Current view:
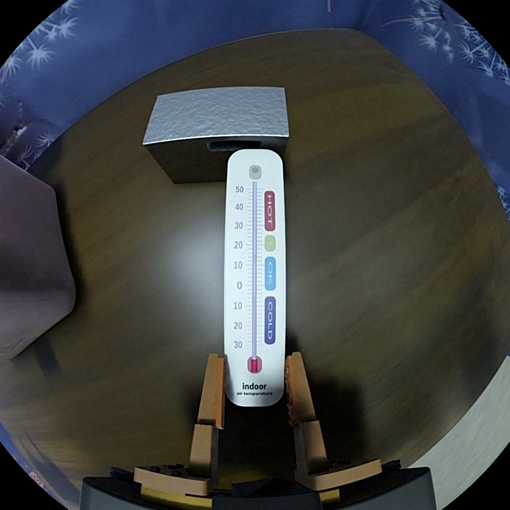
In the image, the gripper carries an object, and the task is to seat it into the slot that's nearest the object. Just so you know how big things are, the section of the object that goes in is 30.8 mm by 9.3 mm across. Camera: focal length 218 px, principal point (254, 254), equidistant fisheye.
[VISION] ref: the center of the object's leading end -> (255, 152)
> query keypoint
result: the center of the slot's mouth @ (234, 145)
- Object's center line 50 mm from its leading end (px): (255, 234)
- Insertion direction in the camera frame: [0.01, -0.99, 0.12]
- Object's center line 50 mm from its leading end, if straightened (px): (254, 234)

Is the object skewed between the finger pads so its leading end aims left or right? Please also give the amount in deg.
Right, 0.2°

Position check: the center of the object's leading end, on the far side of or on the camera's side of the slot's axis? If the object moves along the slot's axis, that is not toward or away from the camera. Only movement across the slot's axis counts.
Far side

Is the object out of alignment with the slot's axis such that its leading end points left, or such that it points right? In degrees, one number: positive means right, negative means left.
-0.3

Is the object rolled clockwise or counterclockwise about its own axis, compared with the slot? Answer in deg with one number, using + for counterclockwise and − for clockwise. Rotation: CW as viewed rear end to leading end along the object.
-0.2
